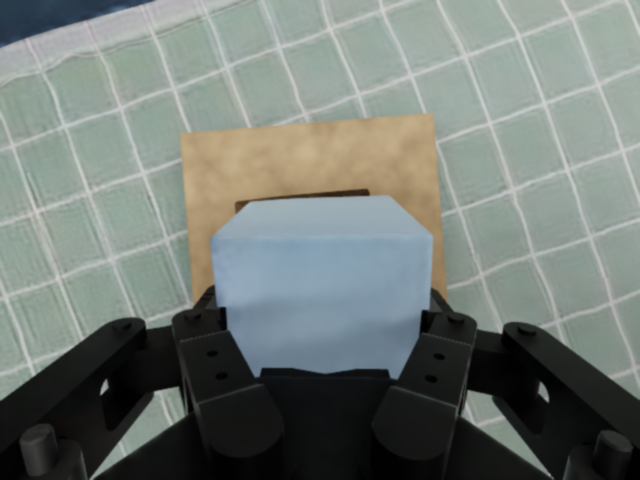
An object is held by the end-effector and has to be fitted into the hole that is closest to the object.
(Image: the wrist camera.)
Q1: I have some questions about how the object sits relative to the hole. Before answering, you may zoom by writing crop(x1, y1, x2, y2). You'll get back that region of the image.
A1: crop(180, 100, 490, 410)
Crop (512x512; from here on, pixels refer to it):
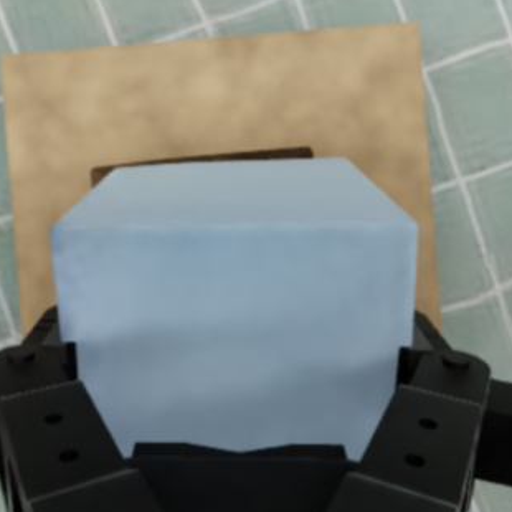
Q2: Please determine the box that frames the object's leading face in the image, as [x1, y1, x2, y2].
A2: [113, 156, 346, 380]
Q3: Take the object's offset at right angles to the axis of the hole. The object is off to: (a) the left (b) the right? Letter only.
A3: b
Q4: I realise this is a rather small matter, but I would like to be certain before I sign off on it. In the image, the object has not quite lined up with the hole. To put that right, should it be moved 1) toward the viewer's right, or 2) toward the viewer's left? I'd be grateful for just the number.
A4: 2
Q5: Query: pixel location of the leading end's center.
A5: (233, 275)
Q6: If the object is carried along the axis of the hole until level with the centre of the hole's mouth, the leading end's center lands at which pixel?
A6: (233, 271)
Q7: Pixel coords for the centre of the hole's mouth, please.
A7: (210, 270)
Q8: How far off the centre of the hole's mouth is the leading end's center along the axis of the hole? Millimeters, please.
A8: Can't tell exactly from nearly end-on: probably 0 to 17 mm. A look from the side would settle it.
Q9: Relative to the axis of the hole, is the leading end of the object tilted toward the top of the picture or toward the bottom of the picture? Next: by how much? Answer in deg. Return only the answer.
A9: 15° up
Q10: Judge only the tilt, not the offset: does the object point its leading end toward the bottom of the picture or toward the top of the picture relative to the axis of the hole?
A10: up
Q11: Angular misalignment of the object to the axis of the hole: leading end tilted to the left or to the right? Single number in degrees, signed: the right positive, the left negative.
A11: -1
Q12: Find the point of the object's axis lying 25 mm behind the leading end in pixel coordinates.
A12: (233, 306)
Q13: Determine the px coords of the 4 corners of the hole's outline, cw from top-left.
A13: (90, 163), (312, 146), (330, 376), (108, 393)
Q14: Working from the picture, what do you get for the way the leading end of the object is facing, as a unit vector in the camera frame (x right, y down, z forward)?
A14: [0.00, -0.27, 0.96]
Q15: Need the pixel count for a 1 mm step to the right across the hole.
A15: 3.0
